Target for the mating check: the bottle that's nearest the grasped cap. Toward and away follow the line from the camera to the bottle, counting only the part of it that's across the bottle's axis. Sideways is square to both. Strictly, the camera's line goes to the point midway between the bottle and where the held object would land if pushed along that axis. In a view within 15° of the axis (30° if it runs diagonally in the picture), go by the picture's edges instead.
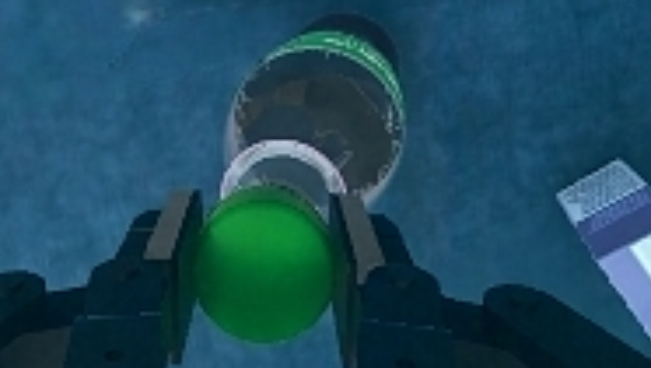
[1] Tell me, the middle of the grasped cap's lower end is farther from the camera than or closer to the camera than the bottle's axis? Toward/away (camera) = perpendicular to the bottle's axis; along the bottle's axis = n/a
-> Farther

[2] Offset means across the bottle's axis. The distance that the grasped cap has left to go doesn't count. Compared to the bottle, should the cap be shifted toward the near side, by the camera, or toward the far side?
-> Toward the near side, 2.8 mm.

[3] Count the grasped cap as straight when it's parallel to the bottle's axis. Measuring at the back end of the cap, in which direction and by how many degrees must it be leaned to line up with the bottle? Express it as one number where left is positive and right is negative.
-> +5°

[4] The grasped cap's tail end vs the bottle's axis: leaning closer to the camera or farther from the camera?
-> Closer

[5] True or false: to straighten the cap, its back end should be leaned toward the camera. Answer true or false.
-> false
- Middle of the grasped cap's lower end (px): (264, 252)
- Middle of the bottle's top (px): (271, 227)
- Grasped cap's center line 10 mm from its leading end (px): (263, 265)
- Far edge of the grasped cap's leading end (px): (238, 313)
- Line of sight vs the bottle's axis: 26°
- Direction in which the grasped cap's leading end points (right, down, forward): [0.04, -0.06, 1.00]
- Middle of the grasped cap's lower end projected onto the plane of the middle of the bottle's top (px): (269, 239)
